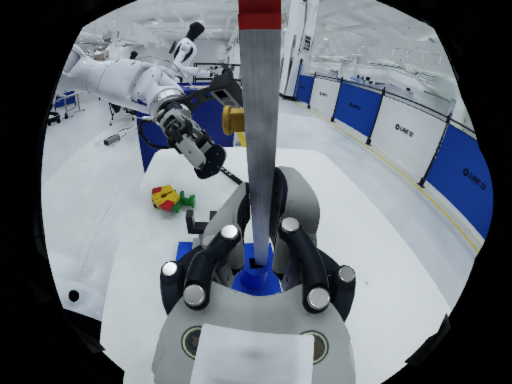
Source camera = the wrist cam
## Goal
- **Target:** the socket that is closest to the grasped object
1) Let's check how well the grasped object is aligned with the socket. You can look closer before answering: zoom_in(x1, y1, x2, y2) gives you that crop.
zoom_in(210, 200, 310, 300)
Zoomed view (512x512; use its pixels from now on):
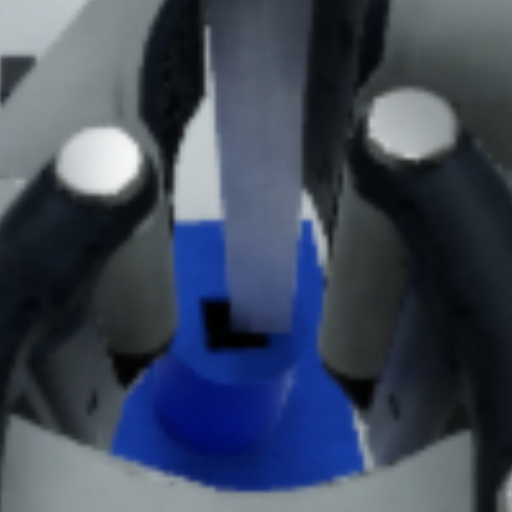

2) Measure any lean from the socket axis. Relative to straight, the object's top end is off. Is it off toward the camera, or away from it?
toward

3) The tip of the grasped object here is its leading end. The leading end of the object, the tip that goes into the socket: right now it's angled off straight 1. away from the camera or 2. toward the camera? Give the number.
1

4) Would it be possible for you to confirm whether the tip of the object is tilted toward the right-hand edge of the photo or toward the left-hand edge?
It is tilted toward the right-hand edge.

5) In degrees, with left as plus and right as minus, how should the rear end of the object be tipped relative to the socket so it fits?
-5°

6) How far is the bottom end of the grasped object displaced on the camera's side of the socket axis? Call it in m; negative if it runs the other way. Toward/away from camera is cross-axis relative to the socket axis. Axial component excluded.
-0.0038

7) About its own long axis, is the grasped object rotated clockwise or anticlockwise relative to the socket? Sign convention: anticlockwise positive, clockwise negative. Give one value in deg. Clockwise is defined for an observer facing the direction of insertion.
-8

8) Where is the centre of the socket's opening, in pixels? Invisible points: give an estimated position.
(234, 322)

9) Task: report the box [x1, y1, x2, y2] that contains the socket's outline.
[201, 296, 269, 349]

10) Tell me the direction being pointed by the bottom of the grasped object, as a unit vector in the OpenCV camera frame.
[0.02, 0.62, 0.78]

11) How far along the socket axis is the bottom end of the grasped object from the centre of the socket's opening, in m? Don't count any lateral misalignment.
0.0044 m

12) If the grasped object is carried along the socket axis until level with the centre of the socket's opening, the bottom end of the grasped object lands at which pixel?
(259, 315)

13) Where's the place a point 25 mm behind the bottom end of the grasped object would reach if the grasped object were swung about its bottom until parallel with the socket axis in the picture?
(278, 244)
